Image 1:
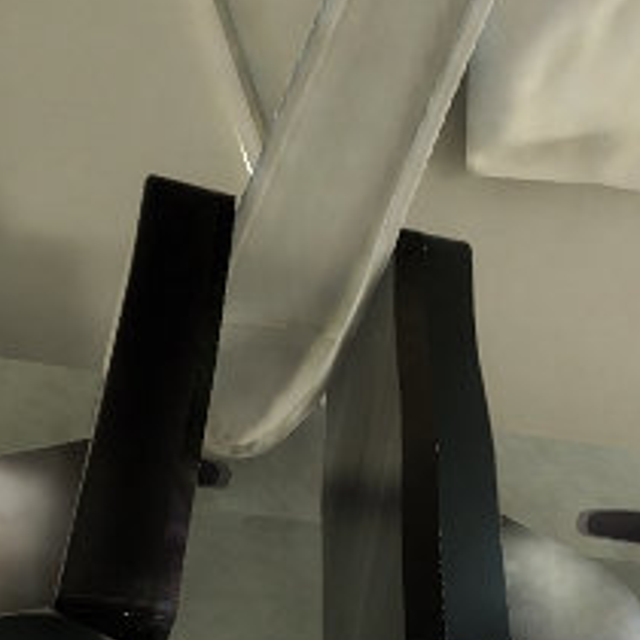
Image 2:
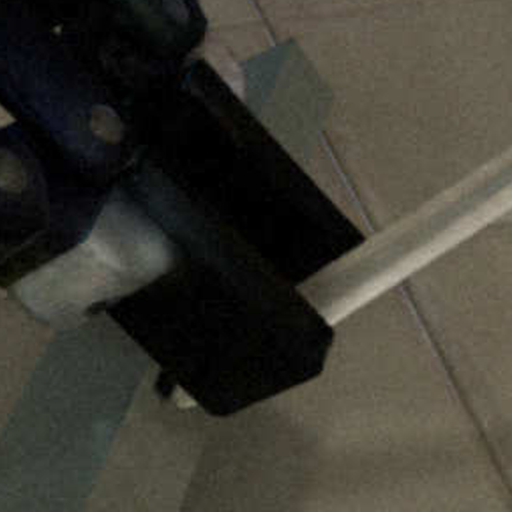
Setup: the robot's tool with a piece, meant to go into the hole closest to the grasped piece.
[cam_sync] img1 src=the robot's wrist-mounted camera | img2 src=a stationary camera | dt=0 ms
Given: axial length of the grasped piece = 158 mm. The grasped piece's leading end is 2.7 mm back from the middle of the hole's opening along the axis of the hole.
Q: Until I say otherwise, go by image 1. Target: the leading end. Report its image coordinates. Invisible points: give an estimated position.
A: [230, 450]
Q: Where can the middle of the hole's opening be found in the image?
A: [143, 462]
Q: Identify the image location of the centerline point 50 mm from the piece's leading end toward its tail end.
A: [366, 111]
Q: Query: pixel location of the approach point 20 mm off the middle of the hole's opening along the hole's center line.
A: [179, 311]
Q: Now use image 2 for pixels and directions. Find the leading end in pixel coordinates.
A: [176, 395]
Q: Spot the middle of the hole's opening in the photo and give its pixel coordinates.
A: [176, 361]
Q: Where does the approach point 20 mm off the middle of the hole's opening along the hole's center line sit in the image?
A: [276, 328]
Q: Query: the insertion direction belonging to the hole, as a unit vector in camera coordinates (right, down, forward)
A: [-0.72, 0.33, 0.61]
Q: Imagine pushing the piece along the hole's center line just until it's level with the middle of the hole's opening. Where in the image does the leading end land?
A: [162, 399]
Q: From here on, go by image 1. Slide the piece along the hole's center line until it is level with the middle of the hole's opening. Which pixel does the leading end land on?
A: [225, 468]
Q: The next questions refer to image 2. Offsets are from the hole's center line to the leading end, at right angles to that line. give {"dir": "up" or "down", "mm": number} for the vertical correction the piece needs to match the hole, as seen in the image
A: {"dir": "up", "mm": 5}
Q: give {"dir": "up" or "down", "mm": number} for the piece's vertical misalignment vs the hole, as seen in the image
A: {"dir": "down", "mm": 5}
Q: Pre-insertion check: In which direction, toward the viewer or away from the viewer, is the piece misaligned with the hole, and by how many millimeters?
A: Toward the viewer, 6 mm
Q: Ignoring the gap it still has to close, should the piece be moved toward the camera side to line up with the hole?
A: No
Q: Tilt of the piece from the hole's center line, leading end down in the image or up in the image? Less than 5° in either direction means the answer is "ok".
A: down
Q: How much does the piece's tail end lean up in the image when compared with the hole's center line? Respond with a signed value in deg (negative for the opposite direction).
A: 11.6
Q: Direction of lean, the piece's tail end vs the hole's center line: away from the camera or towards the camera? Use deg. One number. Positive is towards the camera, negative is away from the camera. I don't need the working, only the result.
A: 8.3
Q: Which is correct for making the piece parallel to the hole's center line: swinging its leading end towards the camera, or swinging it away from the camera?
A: towards
